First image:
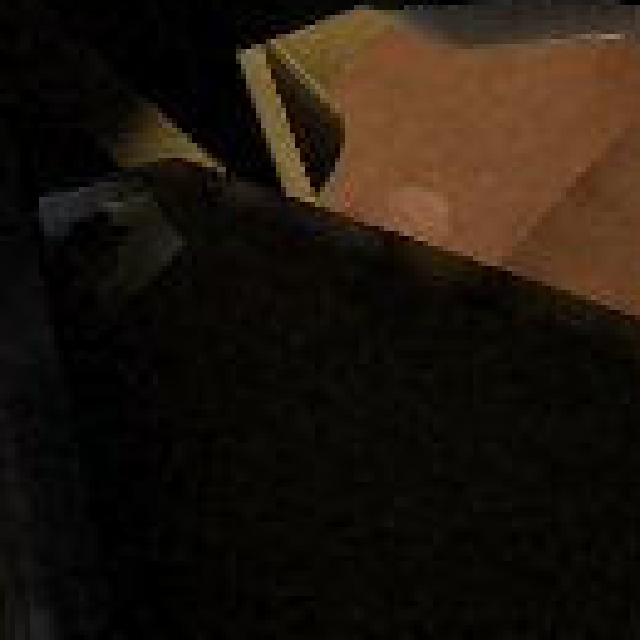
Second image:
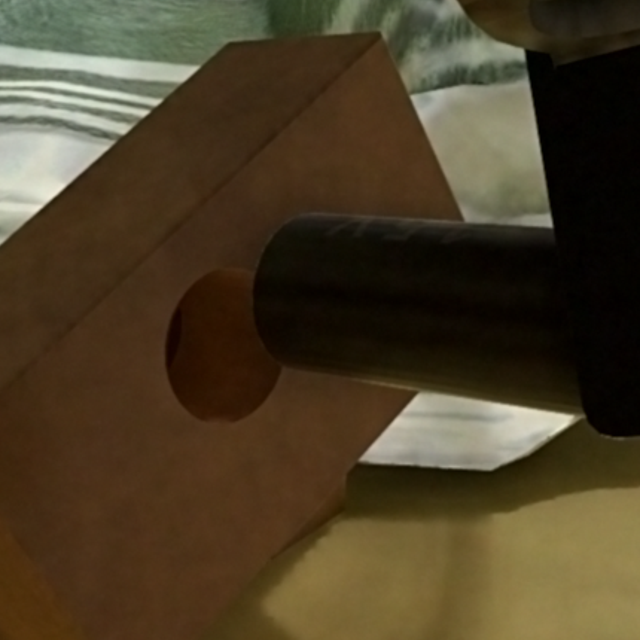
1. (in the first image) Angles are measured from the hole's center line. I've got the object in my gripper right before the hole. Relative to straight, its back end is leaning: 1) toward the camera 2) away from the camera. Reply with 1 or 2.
2
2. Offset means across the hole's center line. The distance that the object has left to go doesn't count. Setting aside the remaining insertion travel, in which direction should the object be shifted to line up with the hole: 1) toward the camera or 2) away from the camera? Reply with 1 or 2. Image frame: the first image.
2
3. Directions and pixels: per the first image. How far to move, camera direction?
6 mm away from the camera.
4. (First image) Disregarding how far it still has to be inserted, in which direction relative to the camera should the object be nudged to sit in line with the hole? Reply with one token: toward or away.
away
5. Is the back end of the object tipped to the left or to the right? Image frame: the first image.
left
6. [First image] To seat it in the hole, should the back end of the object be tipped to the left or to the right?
right
